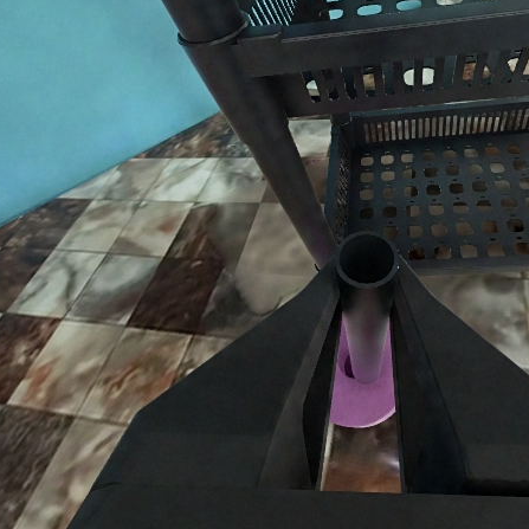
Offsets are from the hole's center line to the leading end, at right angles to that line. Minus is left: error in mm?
8.4 mm
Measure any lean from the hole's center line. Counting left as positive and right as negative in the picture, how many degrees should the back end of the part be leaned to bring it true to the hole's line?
7°
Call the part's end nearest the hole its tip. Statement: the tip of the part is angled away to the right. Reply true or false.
false
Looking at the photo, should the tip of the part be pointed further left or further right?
It should be pointed further right.
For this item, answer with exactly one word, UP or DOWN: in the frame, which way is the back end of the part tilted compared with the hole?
UP
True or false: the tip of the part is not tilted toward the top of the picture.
True
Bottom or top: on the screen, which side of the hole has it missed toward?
bottom
